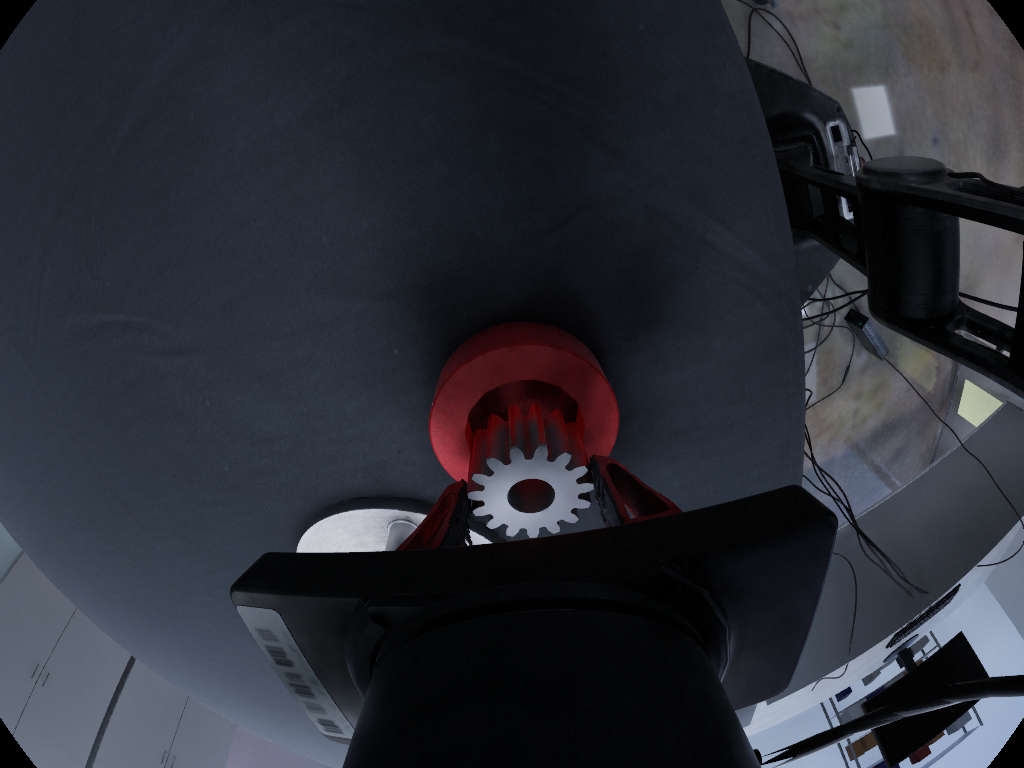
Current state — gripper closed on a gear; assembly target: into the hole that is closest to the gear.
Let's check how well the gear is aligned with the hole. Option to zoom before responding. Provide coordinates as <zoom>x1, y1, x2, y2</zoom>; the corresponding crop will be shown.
<zoom>430, 330, 680, 580</zoom>
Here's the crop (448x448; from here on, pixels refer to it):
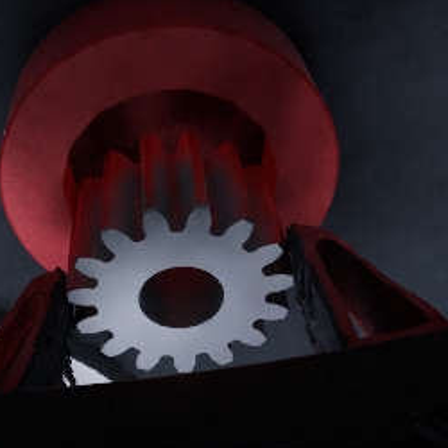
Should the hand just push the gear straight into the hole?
No. Move the gear 6.0 mm closer to the camera. Then slide it straight in.
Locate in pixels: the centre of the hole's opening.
[171, 185]
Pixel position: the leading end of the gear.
[174, 216]
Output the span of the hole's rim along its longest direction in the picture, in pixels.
216
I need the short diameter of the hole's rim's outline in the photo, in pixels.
176
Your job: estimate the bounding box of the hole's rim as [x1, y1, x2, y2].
[62, 89, 277, 266]
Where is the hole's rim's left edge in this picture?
[63, 197]
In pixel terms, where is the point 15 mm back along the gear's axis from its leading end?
[178, 262]
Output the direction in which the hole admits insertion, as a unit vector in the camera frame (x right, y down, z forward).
[-0.04, -0.46, 0.89]
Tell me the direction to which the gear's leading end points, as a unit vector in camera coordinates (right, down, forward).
[-0.02, -0.47, 0.88]
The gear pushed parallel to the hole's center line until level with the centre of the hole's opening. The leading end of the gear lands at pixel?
[173, 208]
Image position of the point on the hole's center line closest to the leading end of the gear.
[171, 193]
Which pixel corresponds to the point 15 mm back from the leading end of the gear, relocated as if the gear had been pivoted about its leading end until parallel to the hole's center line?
[179, 262]
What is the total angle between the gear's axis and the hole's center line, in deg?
1
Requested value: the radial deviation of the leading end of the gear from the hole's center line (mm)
6.0
